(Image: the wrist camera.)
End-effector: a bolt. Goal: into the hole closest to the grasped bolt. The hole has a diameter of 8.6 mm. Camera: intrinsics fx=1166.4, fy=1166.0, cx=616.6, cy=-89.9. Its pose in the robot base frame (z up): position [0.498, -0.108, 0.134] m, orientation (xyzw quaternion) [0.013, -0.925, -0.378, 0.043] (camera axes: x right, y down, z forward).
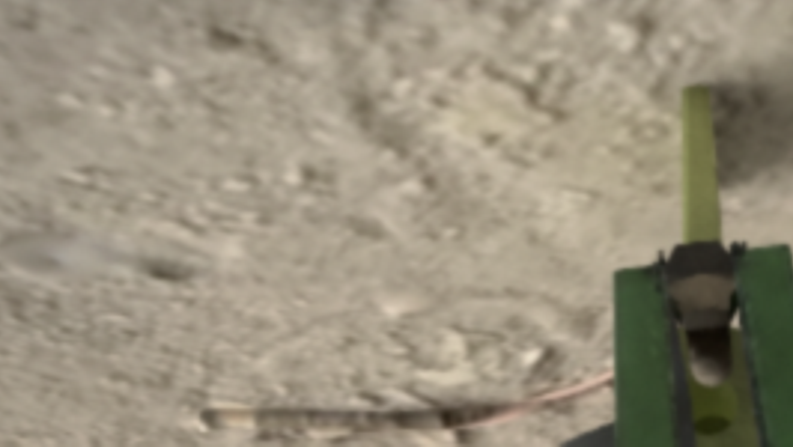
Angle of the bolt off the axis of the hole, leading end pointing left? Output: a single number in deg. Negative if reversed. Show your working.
Leading end at [711, 367]
20 mm back along its center line: [703, 294]
If it were straight, that would be at [703, 302]
The difference has a component of 1.3 px right
At about 7.64 px/mm, that's 1.3 / 7.64 = 0.2 mm
Its rear end leans asin(0.2 / 20) = 1° that way, so its leading end points left
Answer: 1
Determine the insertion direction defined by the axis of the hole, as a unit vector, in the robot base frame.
[-0.17, 0.99, 0.00]
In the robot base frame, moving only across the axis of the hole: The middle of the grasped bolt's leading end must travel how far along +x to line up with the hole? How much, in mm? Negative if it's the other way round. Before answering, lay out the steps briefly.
Move right ≈ -1.4 mm, along [-0.99, -0.17, -0.01]
Move to the far side ≈ -4.1 mm, along [0.01, 0.00, -1.00]
x: -1.4 × -0.99 + -4.1 × 0.01 = 1.3 mm
Answer: 1.3
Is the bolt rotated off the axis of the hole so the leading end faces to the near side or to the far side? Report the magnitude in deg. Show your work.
If it were straight, the bolt would be seen about 24° from end-on
It's seen about 27° from end-on
Its rear end leans 27 - 24 = 3° to the far side, so its leading end points to the near side
Answer: near side, 3°
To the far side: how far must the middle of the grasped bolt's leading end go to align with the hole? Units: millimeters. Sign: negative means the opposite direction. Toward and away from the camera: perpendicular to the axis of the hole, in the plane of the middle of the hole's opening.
-4.1
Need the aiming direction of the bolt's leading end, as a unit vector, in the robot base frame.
[-0.16, 0.99, 0.06]
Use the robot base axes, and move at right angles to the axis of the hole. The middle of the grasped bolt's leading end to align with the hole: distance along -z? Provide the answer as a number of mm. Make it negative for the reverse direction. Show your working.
Move right ≈ -1.4 mm, along [-0.99, -0.17, -0.01]
Move to the far side ≈ -4.1 mm, along [0.01, 0.00, -1.00]
z: -1.4 × -0.01 + -4.1 × -1.0 = 4.1 mm
Answer: -4.1
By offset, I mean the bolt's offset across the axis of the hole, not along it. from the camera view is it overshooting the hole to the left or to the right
to the right
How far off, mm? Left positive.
-1.4 mm
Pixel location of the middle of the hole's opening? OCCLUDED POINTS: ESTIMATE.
[707, 404]
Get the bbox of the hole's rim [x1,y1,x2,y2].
[677, 374, 737, 435]
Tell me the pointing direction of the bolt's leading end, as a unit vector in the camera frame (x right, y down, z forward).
[0.11, 0.74, 0.66]
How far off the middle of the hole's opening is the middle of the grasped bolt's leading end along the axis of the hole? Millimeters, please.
2.5 mm
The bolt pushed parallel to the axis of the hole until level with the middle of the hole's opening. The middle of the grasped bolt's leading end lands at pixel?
[712, 374]
